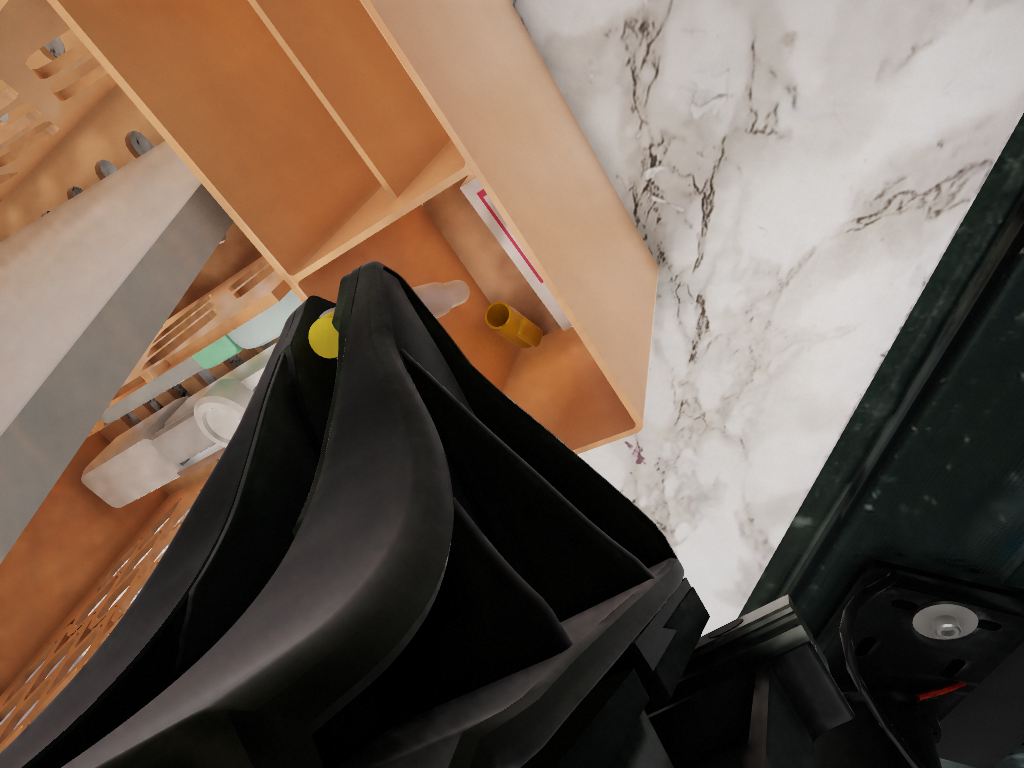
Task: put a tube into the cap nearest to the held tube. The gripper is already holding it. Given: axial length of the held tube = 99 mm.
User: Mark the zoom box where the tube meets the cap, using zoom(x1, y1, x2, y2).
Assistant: zoom(390, 190, 550, 350)
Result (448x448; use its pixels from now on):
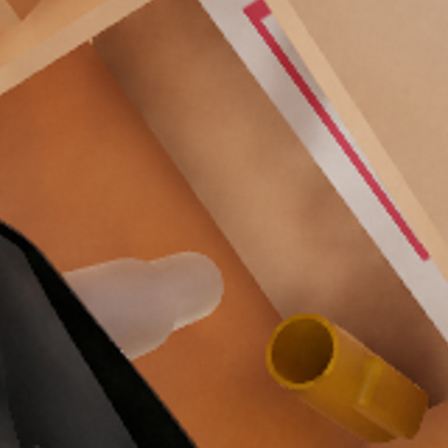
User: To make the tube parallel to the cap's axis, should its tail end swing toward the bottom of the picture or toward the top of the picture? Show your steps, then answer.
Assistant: Leading end at (190, 285)
30 mm back along its center line: (119, 310)
If it were straight, that would be at (56, 193)
The difference has a component of 115.2 px toward the bottom of the picture
At about 9.8 px/mm, that's 115.2 / 9.8 = 11.8 mm
Its tail end leans asin(11.8 / 30) = 23° that way, so its leading end points toward the top of the picture
Final answer: Up
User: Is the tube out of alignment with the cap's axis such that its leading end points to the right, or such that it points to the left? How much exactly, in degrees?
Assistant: 11° left
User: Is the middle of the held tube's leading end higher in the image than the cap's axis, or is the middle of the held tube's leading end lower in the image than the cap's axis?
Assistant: Higher
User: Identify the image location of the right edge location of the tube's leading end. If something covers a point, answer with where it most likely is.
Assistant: (223, 281)
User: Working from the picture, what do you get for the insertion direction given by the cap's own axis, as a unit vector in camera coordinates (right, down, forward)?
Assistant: [0.36, 0.18, 0.91]
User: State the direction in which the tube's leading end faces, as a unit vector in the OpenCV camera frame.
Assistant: [0.15, -0.21, 0.97]
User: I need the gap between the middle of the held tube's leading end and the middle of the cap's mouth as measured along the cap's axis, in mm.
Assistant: 25.1
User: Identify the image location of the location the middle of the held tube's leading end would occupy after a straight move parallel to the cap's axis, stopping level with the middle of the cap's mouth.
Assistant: (278, 346)
